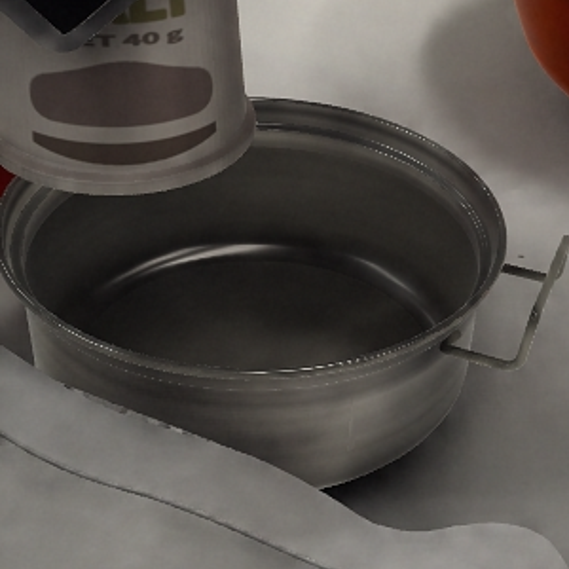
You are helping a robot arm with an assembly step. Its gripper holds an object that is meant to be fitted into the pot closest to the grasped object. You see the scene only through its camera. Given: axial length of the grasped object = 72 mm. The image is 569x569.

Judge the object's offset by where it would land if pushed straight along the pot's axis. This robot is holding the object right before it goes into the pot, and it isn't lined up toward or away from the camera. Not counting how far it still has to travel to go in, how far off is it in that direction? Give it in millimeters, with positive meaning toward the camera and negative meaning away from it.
+13.4 mm
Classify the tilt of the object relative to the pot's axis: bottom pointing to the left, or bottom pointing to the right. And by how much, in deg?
Right, 1 degree
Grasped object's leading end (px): (122, 127)
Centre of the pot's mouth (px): (260, 216)
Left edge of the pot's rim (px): (1, 220)
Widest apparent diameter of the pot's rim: 497 px
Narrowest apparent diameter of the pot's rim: 265 px
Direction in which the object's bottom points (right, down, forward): [-0.13, 0.81, 0.57]
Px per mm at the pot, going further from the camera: 2.8
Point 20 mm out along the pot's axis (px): (260, 129)
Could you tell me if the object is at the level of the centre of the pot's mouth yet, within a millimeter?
No
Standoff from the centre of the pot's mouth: 28.0 mm
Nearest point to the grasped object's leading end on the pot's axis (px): (260, 91)
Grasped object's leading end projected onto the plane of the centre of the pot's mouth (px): (130, 257)
